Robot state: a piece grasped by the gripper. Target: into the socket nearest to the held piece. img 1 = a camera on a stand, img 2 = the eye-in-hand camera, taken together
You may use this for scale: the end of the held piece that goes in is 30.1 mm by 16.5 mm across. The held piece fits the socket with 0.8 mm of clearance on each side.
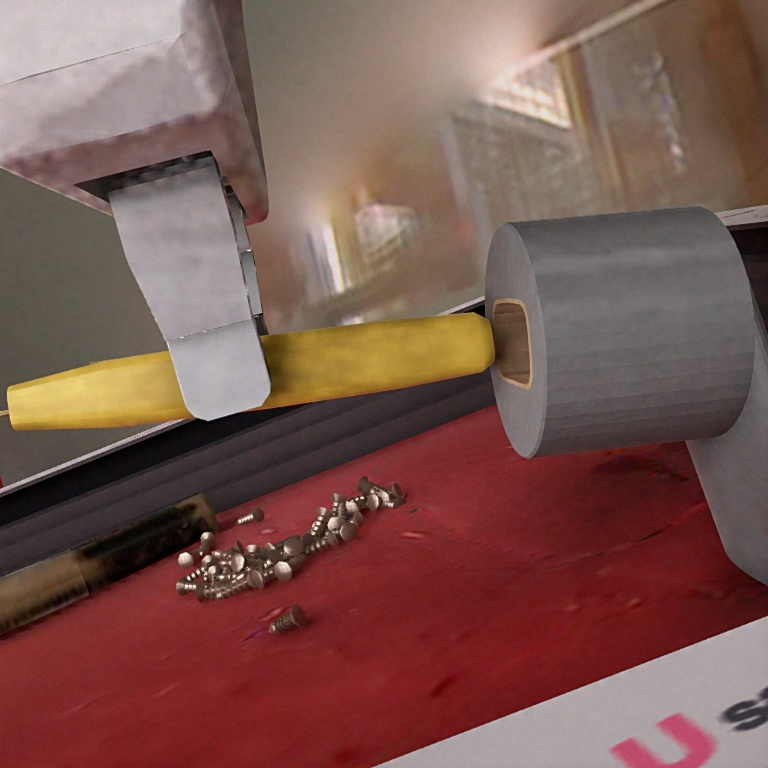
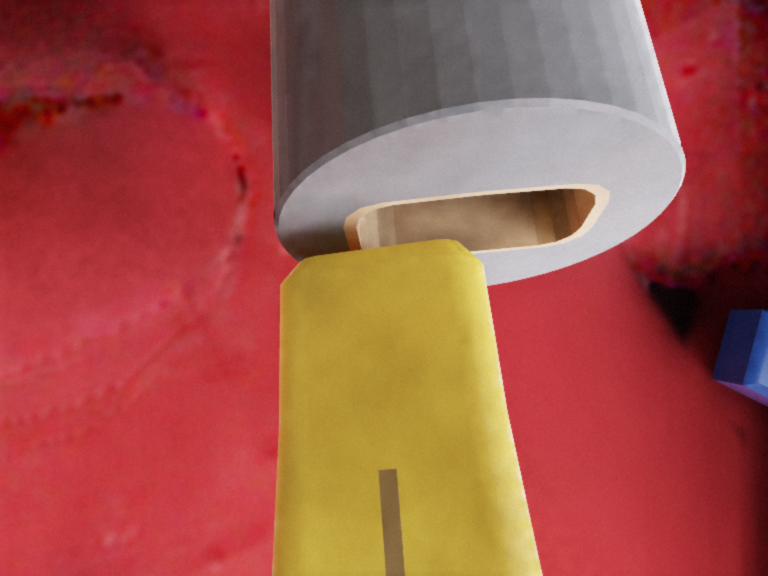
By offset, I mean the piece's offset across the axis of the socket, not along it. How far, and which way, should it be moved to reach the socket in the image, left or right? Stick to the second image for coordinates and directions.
13 mm right

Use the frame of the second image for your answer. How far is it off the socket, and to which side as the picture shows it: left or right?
13 mm to the left

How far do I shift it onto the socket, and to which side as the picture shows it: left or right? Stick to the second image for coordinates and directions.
13 mm to the right

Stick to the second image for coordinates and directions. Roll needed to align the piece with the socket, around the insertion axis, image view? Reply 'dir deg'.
cw 6.9

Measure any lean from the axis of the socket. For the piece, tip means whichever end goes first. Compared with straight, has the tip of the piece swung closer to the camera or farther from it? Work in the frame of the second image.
closer

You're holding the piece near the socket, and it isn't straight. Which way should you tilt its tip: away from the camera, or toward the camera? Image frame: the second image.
away
